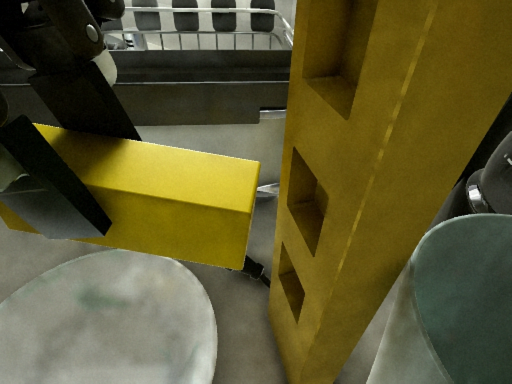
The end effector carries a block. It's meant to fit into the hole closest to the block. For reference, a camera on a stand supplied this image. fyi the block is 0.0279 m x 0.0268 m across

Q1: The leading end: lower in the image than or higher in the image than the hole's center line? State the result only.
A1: lower

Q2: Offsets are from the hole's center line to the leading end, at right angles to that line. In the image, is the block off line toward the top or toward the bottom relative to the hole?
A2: Toward the bottom

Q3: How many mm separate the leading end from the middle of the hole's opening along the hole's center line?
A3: 19 mm

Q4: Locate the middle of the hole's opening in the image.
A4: (303, 201)

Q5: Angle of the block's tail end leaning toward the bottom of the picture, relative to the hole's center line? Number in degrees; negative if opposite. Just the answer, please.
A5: -20

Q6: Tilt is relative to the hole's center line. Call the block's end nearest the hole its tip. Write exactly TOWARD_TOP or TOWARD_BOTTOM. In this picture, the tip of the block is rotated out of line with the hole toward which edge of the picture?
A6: TOWARD_BOTTOM

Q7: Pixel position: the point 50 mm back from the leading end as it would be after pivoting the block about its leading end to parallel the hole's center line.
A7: (94, 245)

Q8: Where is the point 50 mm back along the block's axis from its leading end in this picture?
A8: (109, 191)

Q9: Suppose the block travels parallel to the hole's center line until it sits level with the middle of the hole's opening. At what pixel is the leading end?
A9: (303, 206)

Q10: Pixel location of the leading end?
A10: (252, 216)

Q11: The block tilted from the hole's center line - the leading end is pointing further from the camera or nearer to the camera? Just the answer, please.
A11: nearer

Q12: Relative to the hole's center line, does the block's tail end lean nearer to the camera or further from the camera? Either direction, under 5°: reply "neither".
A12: further

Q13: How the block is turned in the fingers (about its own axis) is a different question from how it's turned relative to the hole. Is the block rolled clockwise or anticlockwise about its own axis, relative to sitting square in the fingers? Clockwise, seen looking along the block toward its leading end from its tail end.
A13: anticlockwise

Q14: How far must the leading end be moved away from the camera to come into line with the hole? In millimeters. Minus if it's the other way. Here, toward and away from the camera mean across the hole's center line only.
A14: -1

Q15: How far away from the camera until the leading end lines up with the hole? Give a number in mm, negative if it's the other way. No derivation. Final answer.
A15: -1

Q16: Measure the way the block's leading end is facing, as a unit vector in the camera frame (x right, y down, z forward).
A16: [0.99, 0.17, -0.02]
